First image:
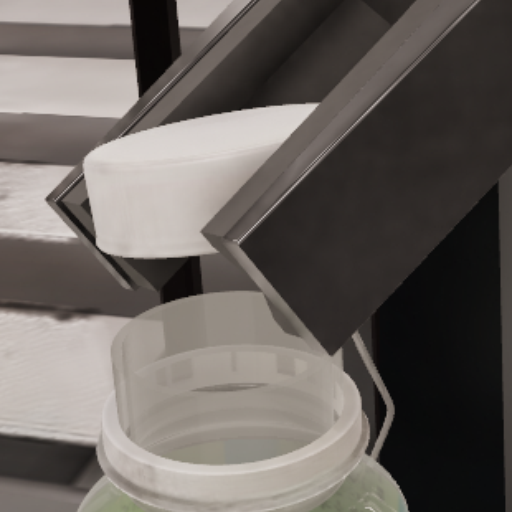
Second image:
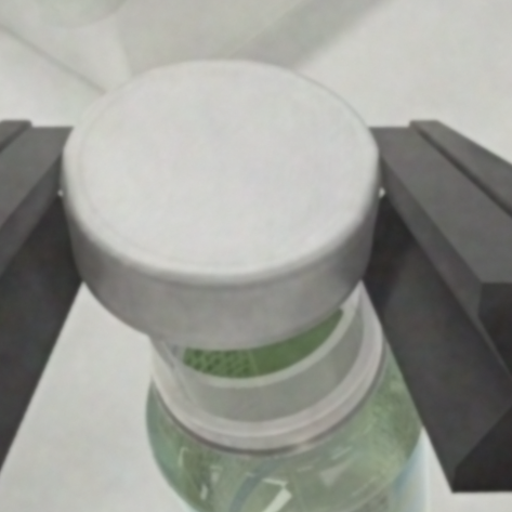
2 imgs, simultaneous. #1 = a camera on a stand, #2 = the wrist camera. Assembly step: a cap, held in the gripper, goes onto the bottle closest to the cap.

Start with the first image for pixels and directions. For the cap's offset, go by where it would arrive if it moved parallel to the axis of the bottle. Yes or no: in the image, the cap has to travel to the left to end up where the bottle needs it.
Yes

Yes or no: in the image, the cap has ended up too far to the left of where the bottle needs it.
No

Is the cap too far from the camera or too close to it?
Too far from the camera, by 1 mm.

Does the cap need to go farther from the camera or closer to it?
Closer to the camera, by 1 mm.

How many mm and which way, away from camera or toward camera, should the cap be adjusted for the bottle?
1 mm toward the camera.

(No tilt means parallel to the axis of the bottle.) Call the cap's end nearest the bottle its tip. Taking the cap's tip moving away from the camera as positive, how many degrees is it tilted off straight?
-10°

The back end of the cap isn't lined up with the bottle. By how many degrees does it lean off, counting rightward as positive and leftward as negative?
-6°
